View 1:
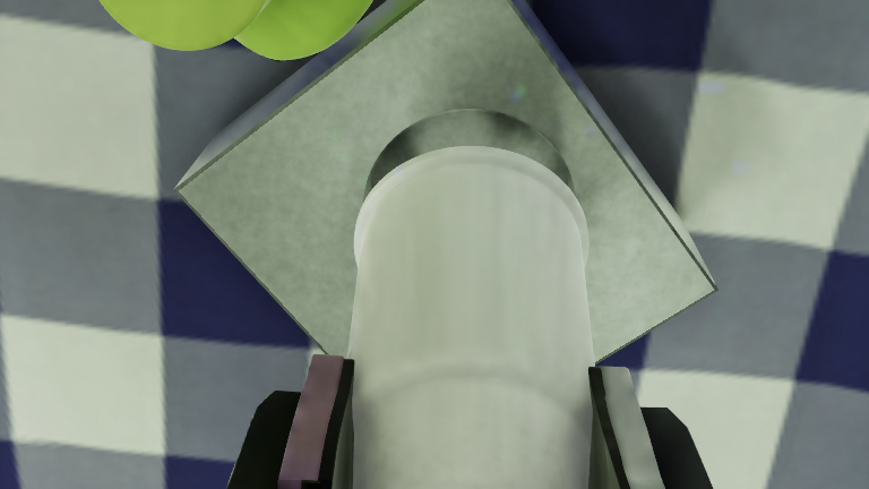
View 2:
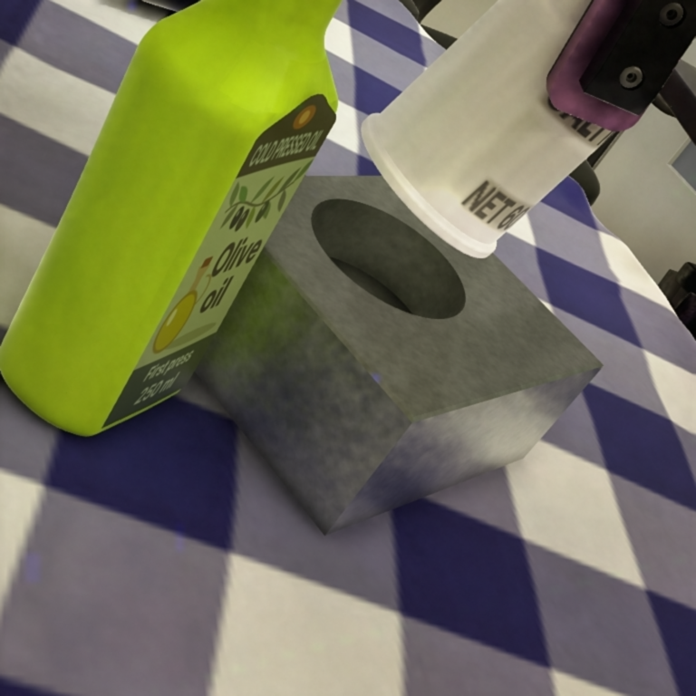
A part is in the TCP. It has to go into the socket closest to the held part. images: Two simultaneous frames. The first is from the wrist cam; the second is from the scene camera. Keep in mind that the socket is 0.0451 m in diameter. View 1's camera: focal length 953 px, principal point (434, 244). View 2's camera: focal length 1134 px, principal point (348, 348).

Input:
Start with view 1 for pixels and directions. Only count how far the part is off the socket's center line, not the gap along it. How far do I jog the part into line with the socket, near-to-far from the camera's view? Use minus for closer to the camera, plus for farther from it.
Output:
+2.2 mm
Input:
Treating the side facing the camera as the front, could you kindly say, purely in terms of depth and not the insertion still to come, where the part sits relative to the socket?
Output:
In front of it
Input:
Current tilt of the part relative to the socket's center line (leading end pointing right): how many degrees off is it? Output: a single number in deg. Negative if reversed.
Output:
0.5
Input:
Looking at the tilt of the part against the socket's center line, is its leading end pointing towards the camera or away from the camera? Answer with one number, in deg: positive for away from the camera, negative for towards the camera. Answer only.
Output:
-13.6
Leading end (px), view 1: (470, 243)
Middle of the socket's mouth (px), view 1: (469, 212)
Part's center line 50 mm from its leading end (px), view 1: (469, 450)
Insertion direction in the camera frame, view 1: [0.03, -0.41, 0.91]
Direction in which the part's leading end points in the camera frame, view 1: [0.03, -0.62, 0.79]
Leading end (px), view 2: (426, 188)
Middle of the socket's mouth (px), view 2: (389, 256)
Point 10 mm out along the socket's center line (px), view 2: (410, 226)
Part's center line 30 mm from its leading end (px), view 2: (518, 102)
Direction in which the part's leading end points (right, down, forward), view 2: [-0.68, 0.61, 0.41]
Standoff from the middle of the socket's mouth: 20.9 mm
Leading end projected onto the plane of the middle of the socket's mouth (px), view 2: (382, 253)
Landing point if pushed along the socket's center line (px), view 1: (470, 202)
